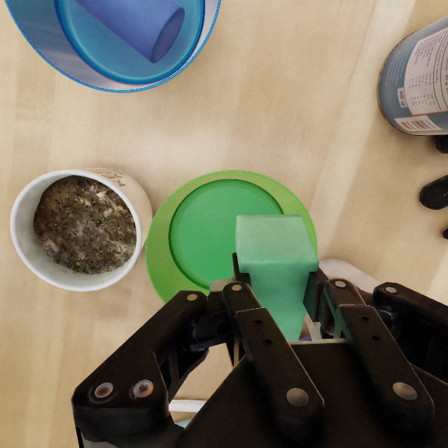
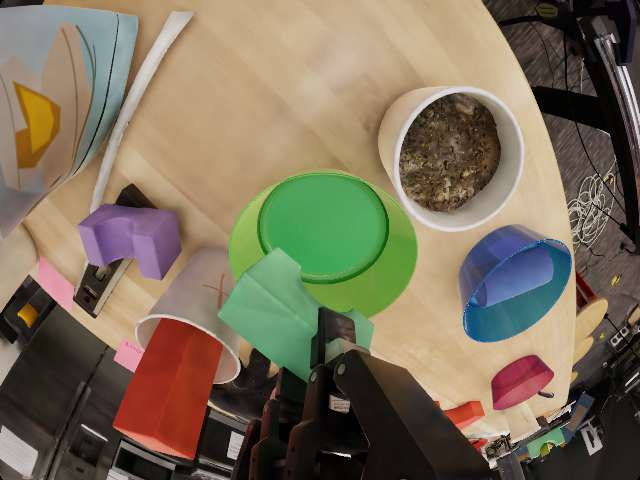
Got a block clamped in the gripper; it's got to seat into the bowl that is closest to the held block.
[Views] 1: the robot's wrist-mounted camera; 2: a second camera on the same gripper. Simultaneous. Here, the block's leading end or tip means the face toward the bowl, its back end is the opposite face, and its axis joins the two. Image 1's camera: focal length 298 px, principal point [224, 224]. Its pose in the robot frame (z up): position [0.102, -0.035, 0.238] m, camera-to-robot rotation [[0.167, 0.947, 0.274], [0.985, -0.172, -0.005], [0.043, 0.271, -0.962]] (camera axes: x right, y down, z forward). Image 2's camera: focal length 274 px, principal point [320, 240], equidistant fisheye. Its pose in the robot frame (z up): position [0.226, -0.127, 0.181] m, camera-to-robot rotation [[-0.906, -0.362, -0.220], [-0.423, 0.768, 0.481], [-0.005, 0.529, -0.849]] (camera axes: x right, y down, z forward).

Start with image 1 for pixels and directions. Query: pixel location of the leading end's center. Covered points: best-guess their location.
[263, 261]

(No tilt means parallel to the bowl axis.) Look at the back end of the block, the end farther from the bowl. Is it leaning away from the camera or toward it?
Away

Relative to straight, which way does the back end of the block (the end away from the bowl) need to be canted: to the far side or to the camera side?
Camera side

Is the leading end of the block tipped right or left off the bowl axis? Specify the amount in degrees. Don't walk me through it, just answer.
7° right

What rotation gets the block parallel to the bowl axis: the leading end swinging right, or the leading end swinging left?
Left

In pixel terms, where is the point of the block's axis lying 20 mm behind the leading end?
[267, 285]

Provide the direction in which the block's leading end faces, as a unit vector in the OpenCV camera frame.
[-0.02, -0.60, 0.80]

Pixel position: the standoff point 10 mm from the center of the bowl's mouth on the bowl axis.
[233, 263]

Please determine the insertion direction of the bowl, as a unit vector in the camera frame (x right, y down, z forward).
[-0.04, -0.27, 0.96]

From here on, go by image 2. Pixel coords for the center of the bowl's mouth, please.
[323, 267]

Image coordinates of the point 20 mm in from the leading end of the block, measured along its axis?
[298, 323]

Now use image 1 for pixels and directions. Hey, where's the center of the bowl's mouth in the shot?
[232, 257]

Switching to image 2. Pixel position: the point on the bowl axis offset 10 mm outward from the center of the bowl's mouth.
[323, 277]

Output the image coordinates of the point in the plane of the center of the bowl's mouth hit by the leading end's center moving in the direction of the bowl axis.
[311, 288]

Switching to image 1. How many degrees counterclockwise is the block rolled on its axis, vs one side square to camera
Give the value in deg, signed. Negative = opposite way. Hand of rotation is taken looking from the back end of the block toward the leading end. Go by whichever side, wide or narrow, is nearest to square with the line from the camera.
-12

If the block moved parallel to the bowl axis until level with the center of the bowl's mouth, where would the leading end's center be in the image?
[259, 252]

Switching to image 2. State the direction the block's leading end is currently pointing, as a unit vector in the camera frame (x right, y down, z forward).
[0.29, -0.30, 0.91]

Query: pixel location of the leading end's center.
[310, 305]
